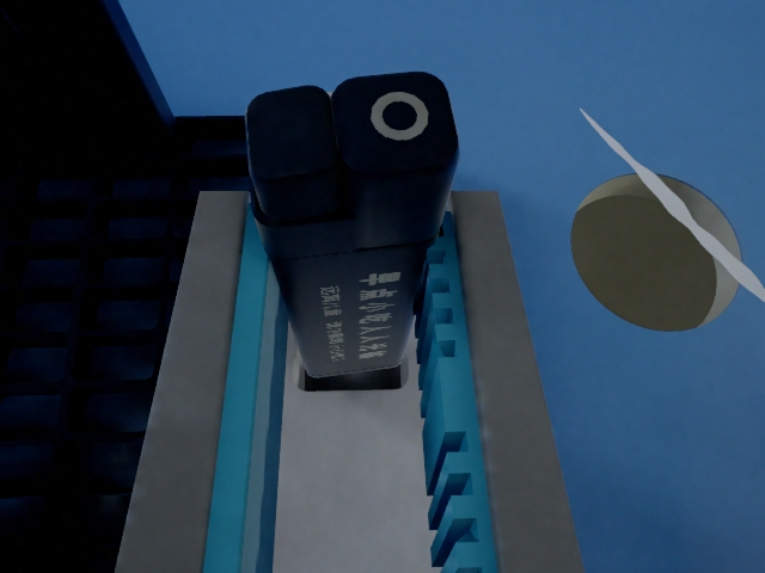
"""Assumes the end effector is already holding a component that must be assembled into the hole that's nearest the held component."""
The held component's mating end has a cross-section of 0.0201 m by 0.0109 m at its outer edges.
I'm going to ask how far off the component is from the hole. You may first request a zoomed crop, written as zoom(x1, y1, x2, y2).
zoom(240, 130, 500, 390)
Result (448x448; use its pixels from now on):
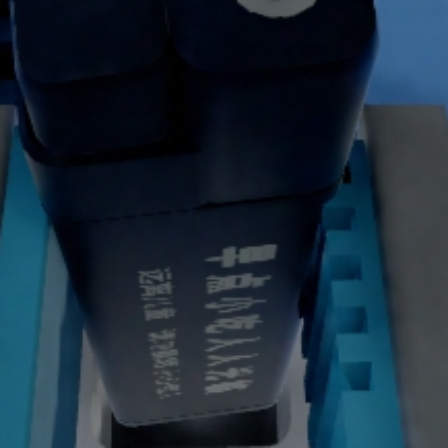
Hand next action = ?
Twist the component 7° clockwise, as seen from its upper end. Then push it straight in.
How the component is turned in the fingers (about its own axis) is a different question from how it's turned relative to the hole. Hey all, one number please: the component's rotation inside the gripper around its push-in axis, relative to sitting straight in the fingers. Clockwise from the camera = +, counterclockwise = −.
-7°
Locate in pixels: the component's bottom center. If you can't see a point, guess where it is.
(193, 374)
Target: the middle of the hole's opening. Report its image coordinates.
(191, 387)
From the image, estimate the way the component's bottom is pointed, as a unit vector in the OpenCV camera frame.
[-0.04, 0.35, 0.94]
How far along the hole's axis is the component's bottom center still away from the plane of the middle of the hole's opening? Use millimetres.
Can't tell exactly from nearly end-on: about 0 to 12 mm. A side view would settle it.
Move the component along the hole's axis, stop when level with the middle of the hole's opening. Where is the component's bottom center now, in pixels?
(194, 386)
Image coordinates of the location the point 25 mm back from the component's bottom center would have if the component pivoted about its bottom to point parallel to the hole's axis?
(189, 312)
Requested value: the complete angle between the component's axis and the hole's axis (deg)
1
